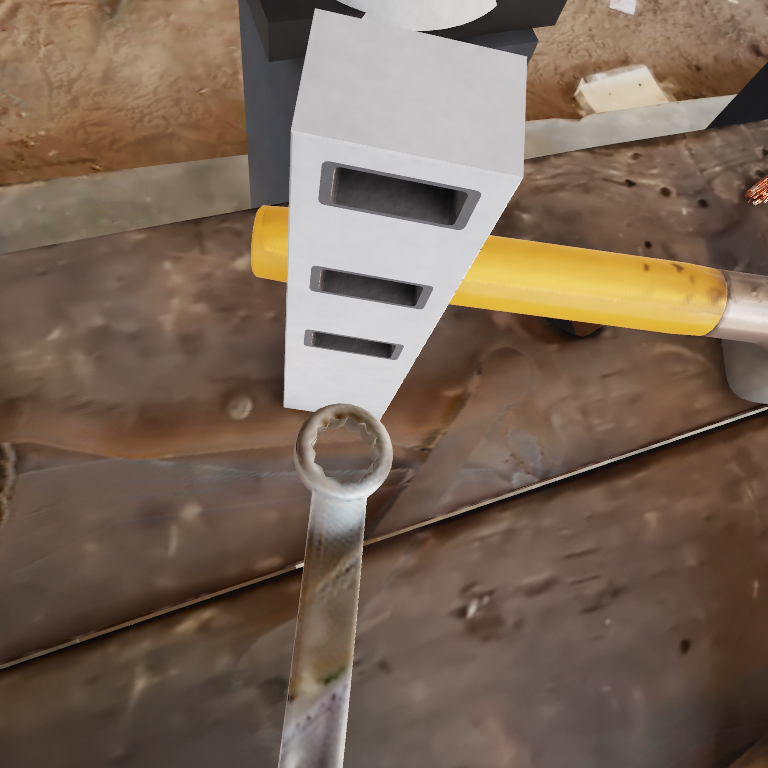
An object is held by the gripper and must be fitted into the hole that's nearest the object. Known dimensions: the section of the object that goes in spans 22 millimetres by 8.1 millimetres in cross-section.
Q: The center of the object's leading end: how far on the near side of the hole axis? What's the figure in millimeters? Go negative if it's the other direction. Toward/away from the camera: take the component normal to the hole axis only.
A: -6

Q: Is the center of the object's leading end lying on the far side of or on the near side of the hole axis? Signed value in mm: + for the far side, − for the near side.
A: 6

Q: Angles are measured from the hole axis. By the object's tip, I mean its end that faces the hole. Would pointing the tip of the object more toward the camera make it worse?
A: No

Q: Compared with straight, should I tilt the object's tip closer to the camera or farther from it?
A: Closer to the camera.

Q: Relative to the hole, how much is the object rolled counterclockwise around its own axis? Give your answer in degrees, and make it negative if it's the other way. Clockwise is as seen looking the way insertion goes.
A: -3

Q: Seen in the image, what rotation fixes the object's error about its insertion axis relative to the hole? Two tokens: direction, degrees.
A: anticlockwise 3

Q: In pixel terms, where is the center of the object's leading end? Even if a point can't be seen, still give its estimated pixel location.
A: (347, 408)

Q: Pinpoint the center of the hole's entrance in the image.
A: (370, 288)

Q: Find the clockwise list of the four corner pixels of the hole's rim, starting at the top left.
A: (321, 268), (424, 286), (414, 306), (318, 290)

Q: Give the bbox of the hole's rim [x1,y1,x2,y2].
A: [318, 268, 424, 306]

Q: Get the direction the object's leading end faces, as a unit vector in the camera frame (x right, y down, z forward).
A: [0.10, -0.92, 0.38]

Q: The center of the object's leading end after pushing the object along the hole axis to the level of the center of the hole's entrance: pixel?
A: (361, 298)

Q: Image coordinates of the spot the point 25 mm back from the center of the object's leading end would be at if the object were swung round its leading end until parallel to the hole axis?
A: (333, 515)
